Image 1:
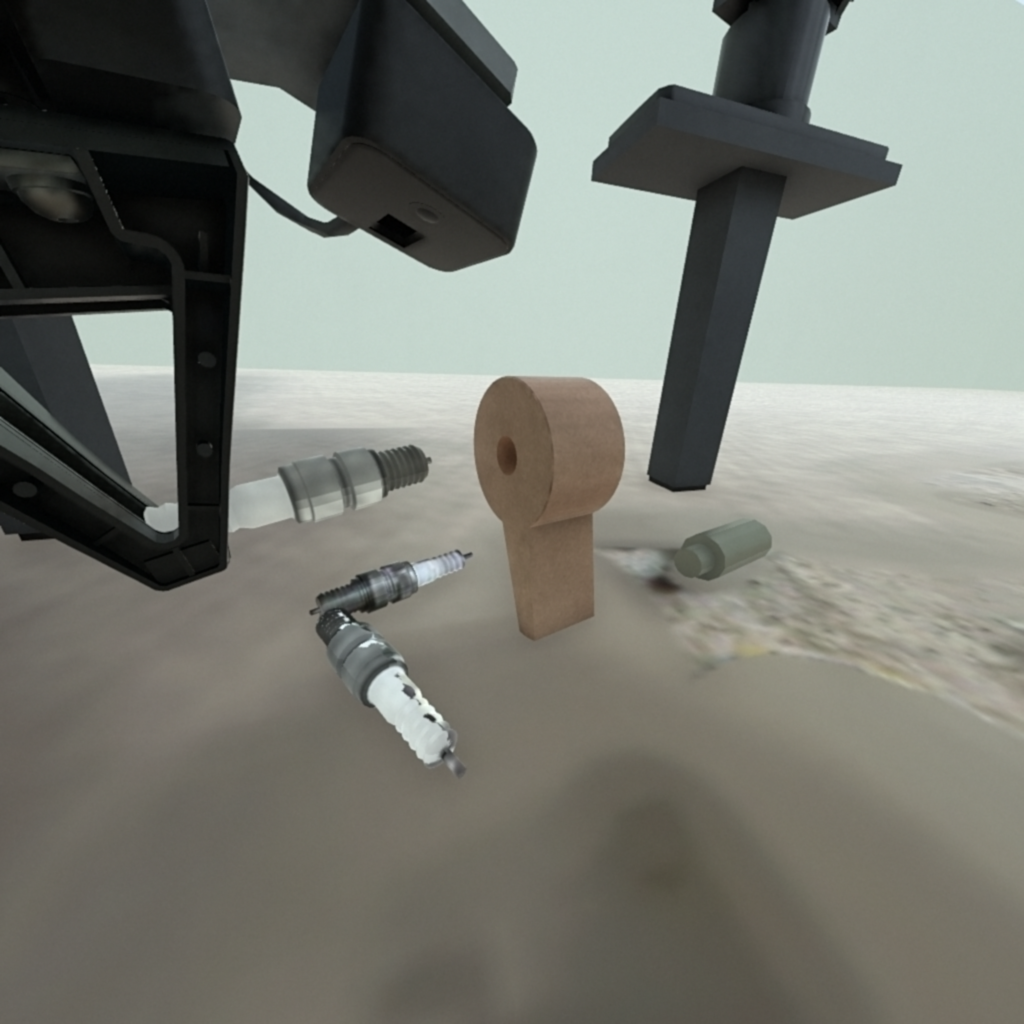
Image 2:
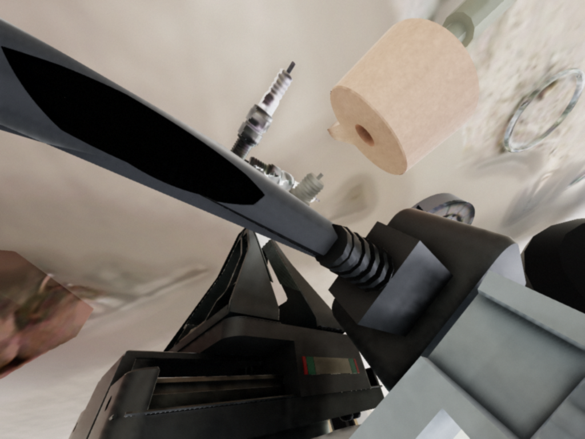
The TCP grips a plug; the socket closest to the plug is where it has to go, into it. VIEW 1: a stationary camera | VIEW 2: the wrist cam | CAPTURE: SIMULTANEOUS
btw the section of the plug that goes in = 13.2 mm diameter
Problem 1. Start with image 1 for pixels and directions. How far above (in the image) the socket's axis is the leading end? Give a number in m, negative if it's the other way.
+0.0015

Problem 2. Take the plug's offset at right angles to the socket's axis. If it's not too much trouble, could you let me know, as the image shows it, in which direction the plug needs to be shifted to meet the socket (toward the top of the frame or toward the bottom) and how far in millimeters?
Toward the bottom of the frame, 1.5 mm

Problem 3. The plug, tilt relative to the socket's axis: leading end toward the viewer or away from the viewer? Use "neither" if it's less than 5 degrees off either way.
away

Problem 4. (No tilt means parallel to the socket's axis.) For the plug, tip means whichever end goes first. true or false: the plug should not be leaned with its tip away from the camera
true

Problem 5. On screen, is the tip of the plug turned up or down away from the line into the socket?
up

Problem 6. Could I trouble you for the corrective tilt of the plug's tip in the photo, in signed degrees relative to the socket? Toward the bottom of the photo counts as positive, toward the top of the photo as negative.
+8°
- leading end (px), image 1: [431, 459]
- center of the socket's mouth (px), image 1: [506, 455]
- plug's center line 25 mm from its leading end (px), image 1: [360, 477]
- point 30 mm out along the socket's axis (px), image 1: [432, 463]
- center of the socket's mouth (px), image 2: [364, 135]
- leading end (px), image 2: [322, 173]
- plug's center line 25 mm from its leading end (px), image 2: [294, 202]
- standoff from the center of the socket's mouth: 0.0300 m
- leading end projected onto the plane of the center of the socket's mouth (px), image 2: [365, 134]
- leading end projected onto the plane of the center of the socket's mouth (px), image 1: [505, 452]
